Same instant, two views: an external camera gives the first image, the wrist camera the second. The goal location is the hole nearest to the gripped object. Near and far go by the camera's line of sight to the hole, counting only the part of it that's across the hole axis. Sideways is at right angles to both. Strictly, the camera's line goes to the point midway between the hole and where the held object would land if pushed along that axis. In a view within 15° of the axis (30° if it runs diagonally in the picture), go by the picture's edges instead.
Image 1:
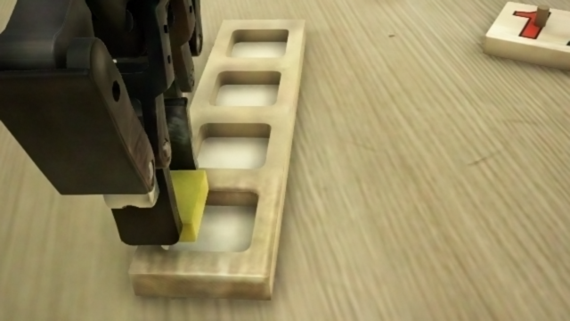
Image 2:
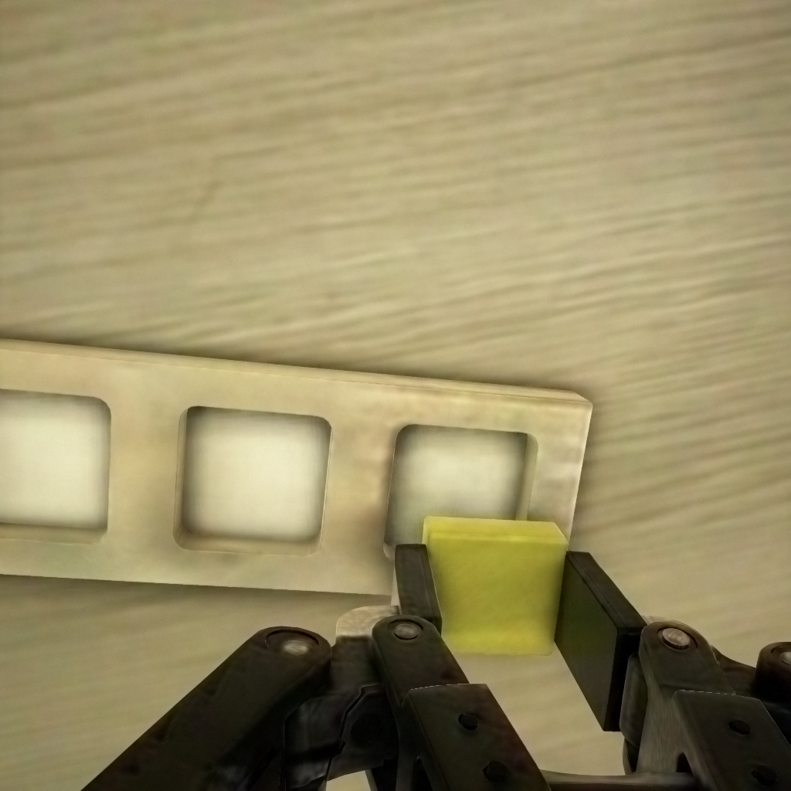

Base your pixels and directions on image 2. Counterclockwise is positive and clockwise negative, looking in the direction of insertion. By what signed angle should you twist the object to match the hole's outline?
-2°
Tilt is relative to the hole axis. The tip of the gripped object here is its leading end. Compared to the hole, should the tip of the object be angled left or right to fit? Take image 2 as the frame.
Left.
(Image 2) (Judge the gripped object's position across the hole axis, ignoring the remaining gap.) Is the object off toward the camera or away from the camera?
away from the camera
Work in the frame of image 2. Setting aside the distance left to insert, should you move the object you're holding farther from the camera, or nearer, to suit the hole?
Nearer
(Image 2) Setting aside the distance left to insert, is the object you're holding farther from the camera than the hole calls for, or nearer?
Farther
